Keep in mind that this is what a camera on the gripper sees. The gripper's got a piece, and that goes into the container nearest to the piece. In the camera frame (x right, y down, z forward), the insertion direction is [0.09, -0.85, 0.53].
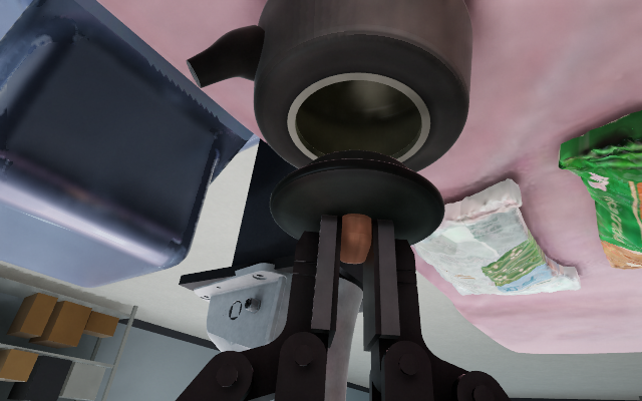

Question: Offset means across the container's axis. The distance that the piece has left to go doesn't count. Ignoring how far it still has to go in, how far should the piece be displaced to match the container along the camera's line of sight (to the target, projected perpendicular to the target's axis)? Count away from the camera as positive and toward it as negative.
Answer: +2.7 mm
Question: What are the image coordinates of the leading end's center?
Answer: (356, 186)
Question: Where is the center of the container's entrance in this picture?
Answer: (357, 130)
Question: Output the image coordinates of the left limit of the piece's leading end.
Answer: (299, 184)
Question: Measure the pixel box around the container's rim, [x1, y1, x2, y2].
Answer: [295, 80, 421, 168]
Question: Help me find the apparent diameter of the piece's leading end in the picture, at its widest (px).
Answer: 116
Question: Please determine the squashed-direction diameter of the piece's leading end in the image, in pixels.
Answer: 66
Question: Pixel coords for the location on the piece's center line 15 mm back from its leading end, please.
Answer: (354, 222)
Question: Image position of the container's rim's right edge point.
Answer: (421, 132)
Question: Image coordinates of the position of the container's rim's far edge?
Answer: (355, 168)
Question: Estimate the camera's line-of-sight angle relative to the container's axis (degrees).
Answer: 48
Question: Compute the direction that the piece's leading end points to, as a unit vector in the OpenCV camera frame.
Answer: [0.08, -0.85, 0.53]
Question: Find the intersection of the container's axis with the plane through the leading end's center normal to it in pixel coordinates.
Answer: (354, 190)
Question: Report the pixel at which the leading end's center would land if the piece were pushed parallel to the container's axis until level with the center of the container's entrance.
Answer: (359, 125)
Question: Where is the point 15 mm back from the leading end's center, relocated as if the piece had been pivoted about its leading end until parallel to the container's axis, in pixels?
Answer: (354, 222)
